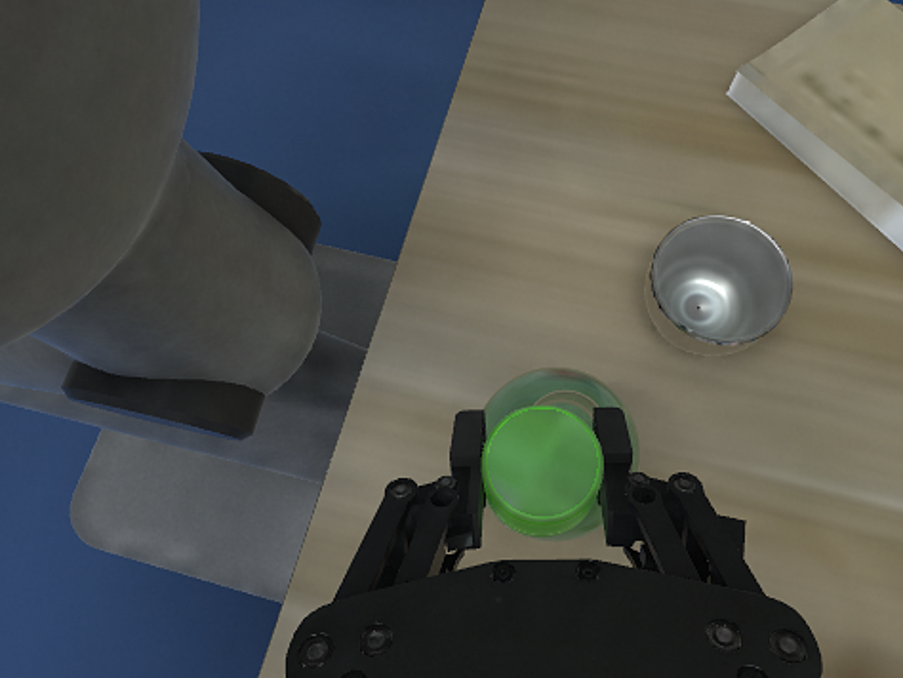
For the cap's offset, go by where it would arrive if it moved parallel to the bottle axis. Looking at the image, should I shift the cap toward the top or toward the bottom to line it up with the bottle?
Shift it toward the top of the image.
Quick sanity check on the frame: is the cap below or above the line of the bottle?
Below
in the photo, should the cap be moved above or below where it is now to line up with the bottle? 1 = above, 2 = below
1
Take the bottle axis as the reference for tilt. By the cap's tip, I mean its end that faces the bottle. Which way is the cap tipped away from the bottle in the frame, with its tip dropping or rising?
dropping
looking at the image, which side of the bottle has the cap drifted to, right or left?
left
